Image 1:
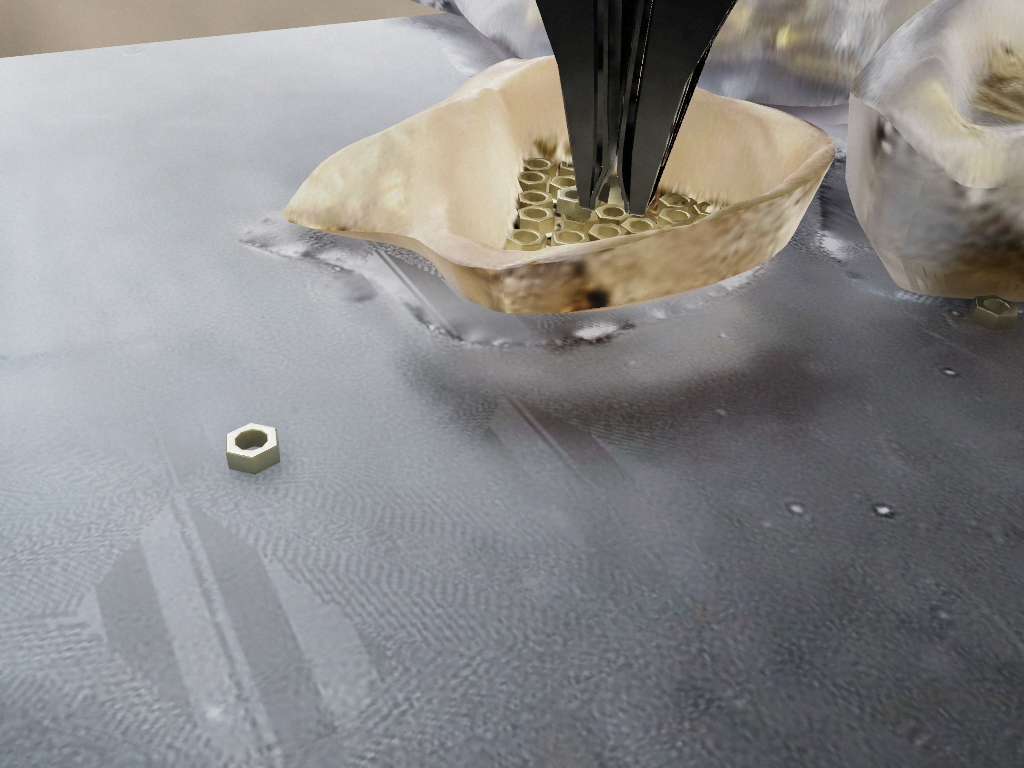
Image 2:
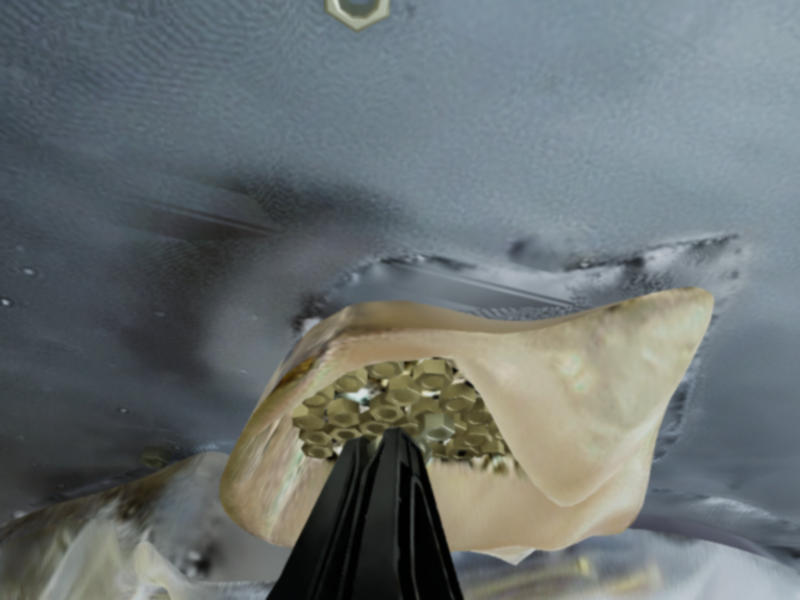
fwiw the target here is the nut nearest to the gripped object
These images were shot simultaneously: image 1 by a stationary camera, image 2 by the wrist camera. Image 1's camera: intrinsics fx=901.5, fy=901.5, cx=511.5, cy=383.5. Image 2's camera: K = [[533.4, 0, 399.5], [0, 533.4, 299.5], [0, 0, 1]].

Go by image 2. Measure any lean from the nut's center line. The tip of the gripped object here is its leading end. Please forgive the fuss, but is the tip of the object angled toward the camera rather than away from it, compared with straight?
Yes
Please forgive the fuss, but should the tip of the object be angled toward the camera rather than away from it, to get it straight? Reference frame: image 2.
No
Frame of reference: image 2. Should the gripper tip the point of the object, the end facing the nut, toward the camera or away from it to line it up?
Away from it
